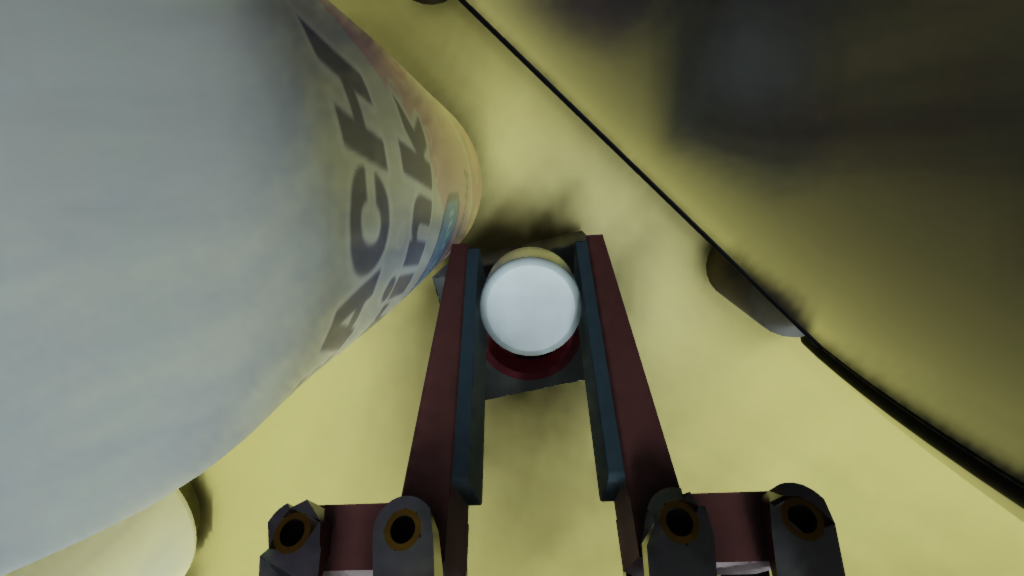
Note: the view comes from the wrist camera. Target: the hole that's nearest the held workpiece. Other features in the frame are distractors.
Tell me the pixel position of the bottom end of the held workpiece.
(530,291)
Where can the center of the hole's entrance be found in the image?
(528,331)
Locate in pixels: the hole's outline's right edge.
(573,333)
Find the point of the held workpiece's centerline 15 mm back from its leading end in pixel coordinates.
(530,304)
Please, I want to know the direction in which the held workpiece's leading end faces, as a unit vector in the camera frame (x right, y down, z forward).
[0.04, -0.20, 0.98]
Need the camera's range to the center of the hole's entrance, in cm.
14.9 cm
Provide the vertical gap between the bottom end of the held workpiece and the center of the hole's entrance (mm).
17.5 mm
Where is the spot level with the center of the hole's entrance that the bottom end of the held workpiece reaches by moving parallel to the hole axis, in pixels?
(531,278)
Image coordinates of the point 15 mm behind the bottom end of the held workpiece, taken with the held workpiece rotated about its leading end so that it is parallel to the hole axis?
(530,305)
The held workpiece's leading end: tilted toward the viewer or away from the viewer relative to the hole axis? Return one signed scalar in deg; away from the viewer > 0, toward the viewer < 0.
1.8
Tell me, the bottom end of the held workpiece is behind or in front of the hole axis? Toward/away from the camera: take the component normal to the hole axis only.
In front
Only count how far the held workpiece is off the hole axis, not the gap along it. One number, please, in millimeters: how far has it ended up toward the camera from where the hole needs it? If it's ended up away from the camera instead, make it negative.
+18.4 mm
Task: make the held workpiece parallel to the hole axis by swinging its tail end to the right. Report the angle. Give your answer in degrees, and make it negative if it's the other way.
-0.3
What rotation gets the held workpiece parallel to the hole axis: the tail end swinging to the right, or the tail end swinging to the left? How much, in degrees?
Left, 0.3°
